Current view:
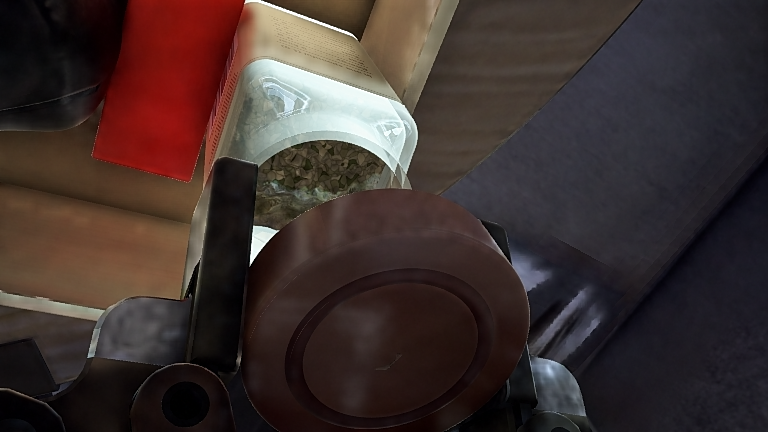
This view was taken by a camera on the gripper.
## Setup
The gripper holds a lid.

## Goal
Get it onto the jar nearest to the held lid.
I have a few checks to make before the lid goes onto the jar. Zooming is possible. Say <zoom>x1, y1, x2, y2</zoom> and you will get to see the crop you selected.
<zoom>130, 12, 550, 432</zoom>
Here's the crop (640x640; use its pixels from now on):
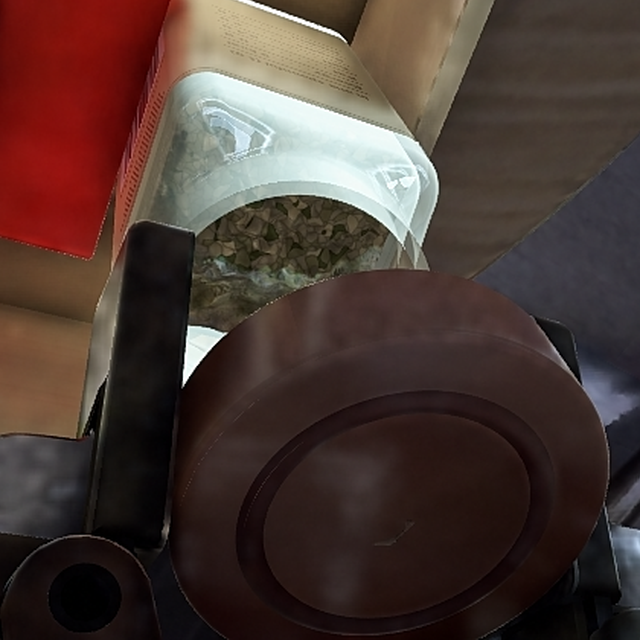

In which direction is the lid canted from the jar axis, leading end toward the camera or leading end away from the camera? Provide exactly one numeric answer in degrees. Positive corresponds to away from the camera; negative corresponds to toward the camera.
-3.8

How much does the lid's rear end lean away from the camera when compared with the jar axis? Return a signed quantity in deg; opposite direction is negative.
3.8

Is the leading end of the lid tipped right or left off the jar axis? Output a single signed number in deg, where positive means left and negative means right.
0.5

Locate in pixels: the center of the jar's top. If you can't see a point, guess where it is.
[293, 316]

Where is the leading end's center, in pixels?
[372, 444]

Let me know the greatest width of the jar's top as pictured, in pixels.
290

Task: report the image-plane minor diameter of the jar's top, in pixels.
253

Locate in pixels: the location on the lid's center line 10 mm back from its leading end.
[394, 507]

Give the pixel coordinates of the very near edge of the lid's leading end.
[325, 276]

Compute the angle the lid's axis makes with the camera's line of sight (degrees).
41.3

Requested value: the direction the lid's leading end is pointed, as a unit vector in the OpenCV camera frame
[-0.23, -0.52, 0.82]

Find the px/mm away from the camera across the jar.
6.6

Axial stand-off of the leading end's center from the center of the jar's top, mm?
30.3 mm

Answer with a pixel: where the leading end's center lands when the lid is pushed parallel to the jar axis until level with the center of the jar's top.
[328, 312]
